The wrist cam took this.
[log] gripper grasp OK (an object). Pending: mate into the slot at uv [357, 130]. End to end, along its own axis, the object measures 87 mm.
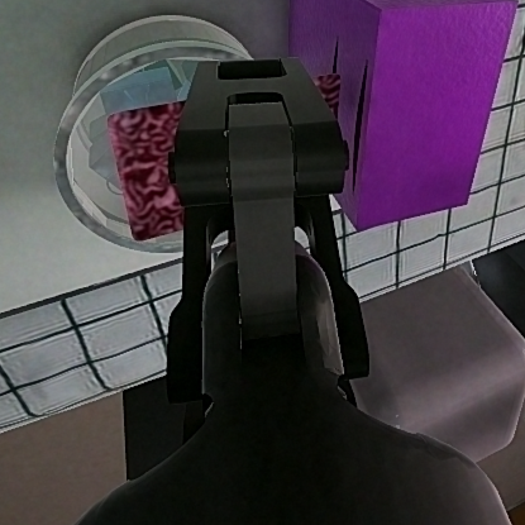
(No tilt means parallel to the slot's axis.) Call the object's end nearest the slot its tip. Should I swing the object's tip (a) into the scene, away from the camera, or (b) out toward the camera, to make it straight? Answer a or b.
b

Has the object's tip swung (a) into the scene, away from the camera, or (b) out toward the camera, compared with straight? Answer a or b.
a

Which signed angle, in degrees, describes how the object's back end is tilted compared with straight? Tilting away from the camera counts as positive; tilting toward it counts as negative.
-2.2°

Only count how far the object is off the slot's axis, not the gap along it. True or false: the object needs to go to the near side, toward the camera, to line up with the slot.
True

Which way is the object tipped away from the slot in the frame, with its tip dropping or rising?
rising
